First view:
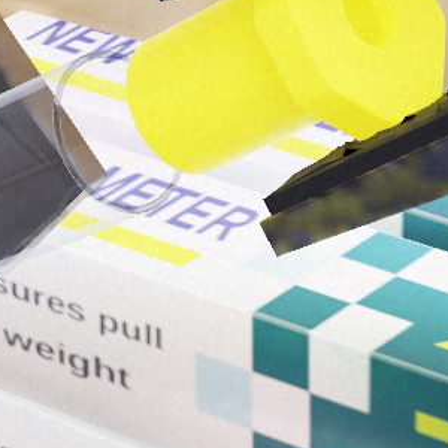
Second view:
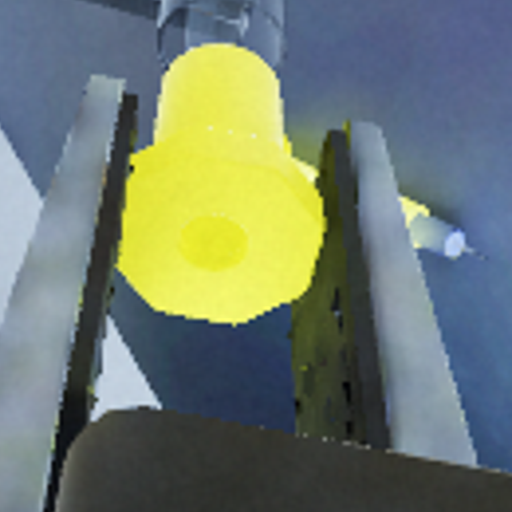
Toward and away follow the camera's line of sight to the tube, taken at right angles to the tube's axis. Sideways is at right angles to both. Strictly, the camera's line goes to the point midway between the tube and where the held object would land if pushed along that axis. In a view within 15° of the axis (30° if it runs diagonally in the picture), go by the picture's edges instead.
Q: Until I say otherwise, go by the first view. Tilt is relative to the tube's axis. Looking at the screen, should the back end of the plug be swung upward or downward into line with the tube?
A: downward
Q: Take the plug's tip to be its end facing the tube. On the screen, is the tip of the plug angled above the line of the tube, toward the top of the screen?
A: No
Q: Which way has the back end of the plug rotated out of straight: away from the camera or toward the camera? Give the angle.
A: Away from the camera, 5.9°
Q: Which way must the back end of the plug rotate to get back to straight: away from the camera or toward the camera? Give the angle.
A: Toward the camera, 5.9°
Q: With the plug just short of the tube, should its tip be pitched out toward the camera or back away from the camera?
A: Back away from the camera
